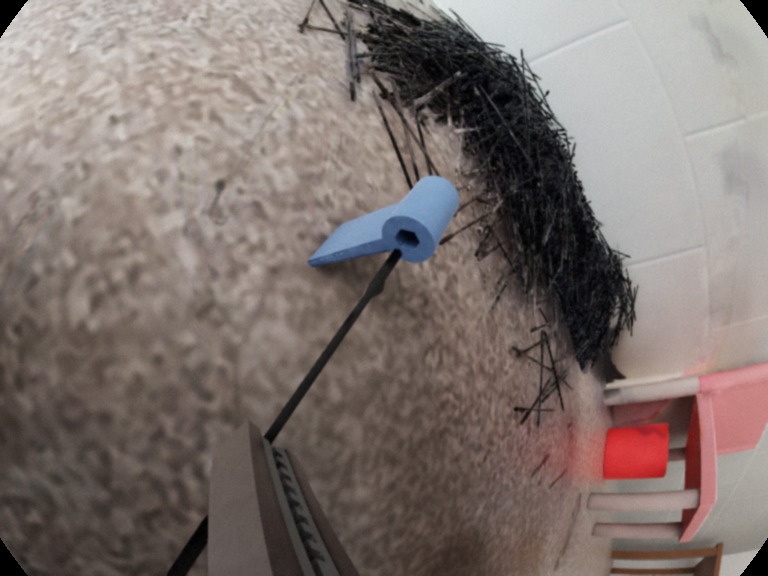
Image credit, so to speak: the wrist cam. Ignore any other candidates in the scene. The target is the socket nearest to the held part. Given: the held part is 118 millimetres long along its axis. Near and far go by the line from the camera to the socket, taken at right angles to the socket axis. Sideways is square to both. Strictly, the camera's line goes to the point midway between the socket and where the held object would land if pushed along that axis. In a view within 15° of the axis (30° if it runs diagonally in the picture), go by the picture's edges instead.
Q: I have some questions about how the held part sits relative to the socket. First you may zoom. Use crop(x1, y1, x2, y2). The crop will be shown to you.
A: crop(350, 200, 460, 310)
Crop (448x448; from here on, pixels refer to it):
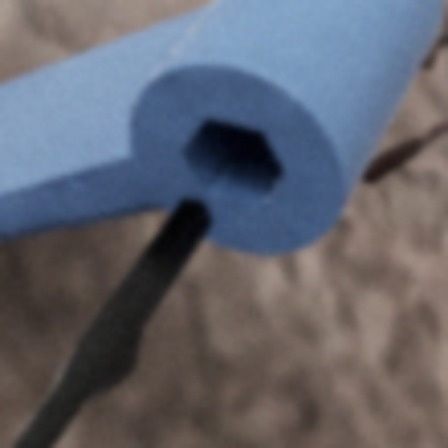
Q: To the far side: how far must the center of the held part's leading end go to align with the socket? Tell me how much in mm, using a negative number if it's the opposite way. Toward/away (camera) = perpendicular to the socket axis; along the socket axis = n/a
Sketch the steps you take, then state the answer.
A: Leading end at [199, 209], socket at [233, 164]
Gap along the axis ≈ 2.5 mm
Pushed straight in, it lands at [211, 192]
Its miss has a component of 36.4 px to the far side
Scale that way ≈ 8.17 px/mm
Offset = 36.4 / 8.17 = 4.5 mm
So: -4.5
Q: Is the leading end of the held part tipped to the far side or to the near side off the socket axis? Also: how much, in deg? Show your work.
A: Leading end at [199, 209]
20 mm back along its center line: [98, 352]
If it were straight, that would be at [96, 363]
The difference has a component of 10.0 px to the near side
At about 7.63 px/mm, that's 10.0 / 7.63 = 1.3 mm
Its tail end leans asin(1.3 / 20) = 4° that way, so its leading end points to the far side
So: 4° to the far side
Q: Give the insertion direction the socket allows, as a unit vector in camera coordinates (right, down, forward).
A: [0.43, -0.67, 0.60]
